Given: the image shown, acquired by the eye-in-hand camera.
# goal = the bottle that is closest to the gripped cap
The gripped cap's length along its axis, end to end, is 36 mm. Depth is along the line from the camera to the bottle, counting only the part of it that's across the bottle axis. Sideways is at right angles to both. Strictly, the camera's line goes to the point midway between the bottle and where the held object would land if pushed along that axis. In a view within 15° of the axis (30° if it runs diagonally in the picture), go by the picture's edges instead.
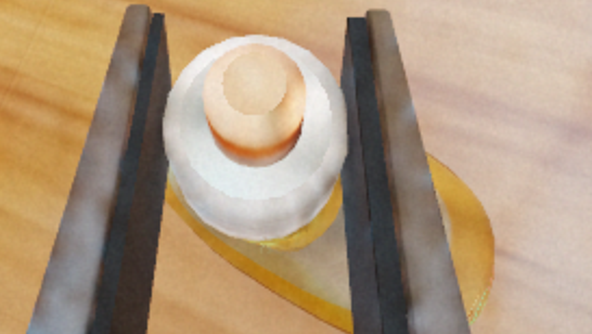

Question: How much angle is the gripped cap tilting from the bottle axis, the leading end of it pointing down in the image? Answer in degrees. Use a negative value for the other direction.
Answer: 12
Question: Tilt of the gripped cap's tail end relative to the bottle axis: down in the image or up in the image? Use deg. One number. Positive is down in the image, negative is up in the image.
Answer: -12
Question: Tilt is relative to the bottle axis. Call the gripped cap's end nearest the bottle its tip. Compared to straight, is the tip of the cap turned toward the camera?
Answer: No
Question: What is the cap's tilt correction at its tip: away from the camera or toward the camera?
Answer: The tip needs 11° toward the camera.
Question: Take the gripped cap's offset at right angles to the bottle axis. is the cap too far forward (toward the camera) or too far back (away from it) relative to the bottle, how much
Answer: too far back, 1.5 mm
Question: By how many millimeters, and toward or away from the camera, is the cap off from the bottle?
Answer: 1.5 mm away from the camera.
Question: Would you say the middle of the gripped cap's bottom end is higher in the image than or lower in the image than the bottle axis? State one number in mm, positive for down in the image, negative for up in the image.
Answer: -2.6
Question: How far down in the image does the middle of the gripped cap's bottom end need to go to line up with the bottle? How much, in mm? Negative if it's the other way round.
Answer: 2.6
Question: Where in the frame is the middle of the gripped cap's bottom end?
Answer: (256, 149)
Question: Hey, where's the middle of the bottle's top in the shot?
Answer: (264, 171)
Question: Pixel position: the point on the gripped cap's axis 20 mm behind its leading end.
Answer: (255, 117)
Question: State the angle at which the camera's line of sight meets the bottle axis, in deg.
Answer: 18
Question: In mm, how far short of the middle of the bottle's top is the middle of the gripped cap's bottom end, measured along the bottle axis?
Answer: 5.4 mm
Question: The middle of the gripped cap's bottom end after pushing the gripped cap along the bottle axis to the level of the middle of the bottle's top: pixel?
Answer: (264, 154)
